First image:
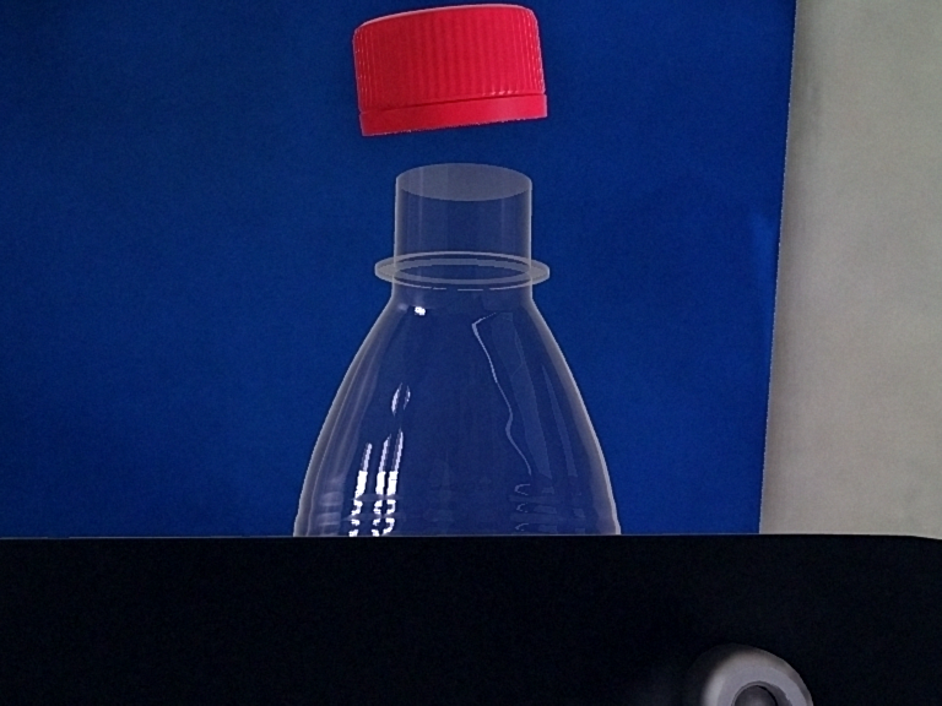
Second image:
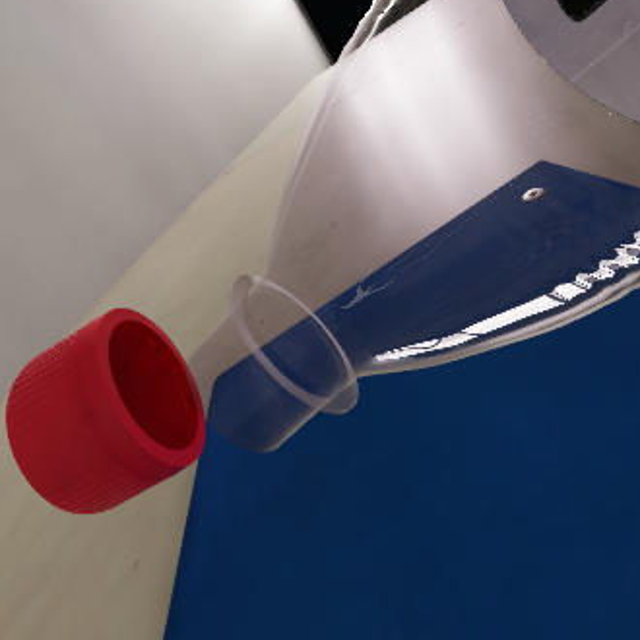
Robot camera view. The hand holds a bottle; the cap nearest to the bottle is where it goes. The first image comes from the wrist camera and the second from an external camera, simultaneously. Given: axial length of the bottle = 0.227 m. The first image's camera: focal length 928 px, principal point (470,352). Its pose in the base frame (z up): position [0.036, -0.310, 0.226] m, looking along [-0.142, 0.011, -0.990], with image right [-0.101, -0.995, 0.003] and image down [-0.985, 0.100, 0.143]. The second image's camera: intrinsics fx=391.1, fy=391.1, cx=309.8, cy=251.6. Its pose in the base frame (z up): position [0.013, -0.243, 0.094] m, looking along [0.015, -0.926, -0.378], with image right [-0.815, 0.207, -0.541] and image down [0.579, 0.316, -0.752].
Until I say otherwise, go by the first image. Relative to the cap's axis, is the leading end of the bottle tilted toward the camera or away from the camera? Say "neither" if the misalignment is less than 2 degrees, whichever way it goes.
Away

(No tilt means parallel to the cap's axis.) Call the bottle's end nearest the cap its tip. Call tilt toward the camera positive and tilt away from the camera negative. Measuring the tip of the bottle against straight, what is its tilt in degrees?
-19°

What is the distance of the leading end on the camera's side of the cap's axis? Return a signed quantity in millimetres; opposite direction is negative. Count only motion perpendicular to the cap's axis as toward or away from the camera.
-12

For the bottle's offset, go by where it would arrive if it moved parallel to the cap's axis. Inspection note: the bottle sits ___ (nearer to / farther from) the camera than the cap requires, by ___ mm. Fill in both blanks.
Farther from, 12 mm

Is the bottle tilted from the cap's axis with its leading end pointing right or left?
Right

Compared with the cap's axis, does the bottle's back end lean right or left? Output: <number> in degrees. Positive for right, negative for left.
-7
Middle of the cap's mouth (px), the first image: (454,126)
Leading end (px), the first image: (463,183)
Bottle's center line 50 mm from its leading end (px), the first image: (458,453)
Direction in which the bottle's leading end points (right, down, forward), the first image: [0.02, -1.00, 0.10]
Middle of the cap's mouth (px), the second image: (157,381)
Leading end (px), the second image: (239,392)
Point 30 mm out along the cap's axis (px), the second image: (296,299)
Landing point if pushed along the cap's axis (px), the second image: (194,419)
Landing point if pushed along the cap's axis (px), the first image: (458,126)
